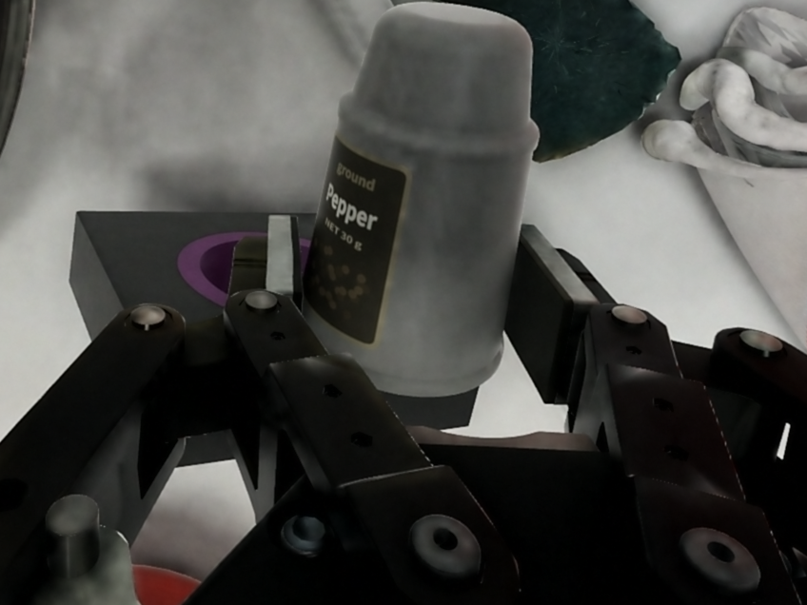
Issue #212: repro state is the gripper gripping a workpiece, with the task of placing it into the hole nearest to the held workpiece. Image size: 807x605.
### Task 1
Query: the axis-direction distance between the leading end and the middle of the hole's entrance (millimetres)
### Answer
5.7 mm
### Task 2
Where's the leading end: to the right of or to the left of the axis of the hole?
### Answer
Right
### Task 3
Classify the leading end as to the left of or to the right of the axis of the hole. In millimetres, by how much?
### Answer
Right, 28.3 mm
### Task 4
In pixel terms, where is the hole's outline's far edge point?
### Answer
(298, 244)
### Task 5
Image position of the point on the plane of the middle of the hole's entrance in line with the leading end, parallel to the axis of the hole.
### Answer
(390, 350)
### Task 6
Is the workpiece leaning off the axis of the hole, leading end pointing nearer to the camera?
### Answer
No
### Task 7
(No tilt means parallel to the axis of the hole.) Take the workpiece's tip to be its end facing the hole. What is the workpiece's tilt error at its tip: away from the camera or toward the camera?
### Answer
The tip is off by 8° away from the camera.
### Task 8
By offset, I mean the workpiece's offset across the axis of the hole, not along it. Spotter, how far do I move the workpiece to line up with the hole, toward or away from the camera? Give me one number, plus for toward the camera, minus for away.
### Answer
-29.2 mm
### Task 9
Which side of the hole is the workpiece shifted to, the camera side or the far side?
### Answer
The camera side, 29.2 mm.
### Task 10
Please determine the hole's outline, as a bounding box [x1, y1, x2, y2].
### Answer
[200, 239, 373, 316]
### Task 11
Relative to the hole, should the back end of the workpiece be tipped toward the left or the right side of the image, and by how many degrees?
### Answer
Toward the right side, 2 degrees
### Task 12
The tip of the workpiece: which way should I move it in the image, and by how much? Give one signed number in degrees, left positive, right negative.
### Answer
2°
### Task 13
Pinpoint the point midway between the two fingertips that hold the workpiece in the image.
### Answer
(393, 255)
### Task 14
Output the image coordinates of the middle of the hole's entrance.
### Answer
(286, 273)
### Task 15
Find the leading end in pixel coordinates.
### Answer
(395, 327)
